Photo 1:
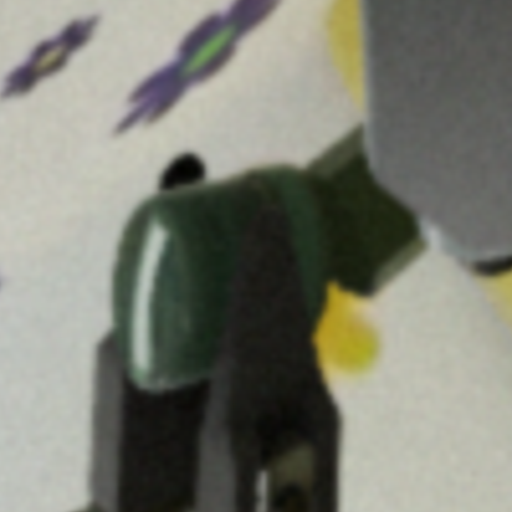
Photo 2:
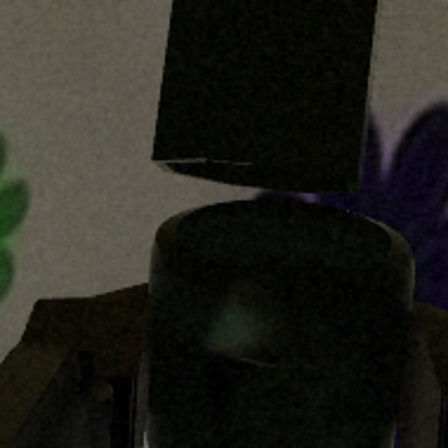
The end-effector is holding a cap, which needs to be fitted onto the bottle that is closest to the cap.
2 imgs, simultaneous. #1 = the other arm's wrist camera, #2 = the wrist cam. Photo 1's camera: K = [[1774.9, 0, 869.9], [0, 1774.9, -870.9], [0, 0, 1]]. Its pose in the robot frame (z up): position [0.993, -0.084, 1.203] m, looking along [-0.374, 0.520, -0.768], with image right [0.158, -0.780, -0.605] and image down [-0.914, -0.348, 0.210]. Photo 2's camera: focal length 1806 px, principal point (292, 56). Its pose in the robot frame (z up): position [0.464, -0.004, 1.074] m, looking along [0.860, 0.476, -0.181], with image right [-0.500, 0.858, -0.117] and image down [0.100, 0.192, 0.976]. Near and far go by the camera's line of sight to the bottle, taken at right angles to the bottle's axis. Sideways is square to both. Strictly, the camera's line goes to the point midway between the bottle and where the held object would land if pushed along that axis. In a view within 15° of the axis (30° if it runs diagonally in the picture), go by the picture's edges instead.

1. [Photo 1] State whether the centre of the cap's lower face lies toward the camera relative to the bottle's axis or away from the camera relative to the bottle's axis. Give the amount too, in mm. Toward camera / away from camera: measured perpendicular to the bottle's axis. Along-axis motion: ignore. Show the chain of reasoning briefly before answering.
Photo 1: leading end at (293, 254), bottle at (333, 234)
Photo 2: leading end at (284, 234), bottle at (258, 177)
Let g be the gap along the axis, d the offset away from photo 1's camera, and s the offset downward in photo 1
s ≈ -1.8 mm
In photo 1 it looks 7.4 mm out along the axis: 0.93 g + 0.37 d = 7.4
In photo 2 it looks 4.0 mm across the axis (right is positive): 0.84 d - 0.54 s = 4.0
Solving: g = 6.5 mm, d = 3.6 mm
Answer: 3.6 mm away

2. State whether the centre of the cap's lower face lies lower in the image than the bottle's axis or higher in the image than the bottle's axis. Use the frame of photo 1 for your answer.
Higher

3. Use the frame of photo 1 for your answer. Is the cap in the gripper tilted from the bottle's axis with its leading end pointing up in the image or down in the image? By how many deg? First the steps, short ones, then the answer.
Leading end at (293, 254)
20 mm back along its center line: (193, 280)
If it were straight, that would be at (199, 331)
The difference has a component of 43.9 px up in the image
At about 5.79 px/mm, that's 43.9 / 5.79 = 7.6 mm
Its rear end leans asin(7.6 / 20) = 22° that way, so its leading end points down in the image
Answer: 22° down
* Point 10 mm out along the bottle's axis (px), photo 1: (288, 271)
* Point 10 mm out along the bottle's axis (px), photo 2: (248, 259)
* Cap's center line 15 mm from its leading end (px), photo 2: (276, 350)
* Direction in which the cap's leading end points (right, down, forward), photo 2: [0.07, -0.97, -0.25]
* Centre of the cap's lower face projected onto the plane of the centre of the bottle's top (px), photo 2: (291, 180)
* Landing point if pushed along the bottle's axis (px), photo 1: (322, 231)

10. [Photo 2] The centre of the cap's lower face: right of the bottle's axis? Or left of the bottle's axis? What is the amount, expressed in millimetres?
4.0 mm right

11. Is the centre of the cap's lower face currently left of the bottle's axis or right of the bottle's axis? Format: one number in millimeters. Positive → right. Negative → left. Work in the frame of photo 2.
+4.0
